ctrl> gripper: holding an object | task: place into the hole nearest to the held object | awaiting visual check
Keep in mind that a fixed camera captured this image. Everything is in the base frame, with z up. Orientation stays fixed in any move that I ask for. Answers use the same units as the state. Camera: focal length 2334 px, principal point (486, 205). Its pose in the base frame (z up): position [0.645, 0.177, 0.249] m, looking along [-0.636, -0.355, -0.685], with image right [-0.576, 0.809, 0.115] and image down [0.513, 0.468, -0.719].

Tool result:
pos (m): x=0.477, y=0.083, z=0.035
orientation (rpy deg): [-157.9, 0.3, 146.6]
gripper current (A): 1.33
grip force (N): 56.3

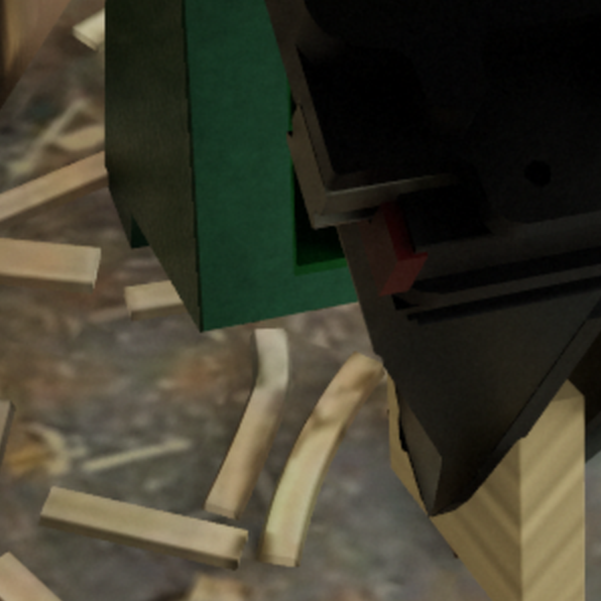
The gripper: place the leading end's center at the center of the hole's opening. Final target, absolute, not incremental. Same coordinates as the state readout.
x=0.465, y=0.058, z=0.046

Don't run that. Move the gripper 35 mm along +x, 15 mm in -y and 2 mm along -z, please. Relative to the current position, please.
x=0.035, y=-0.015, z=-0.002
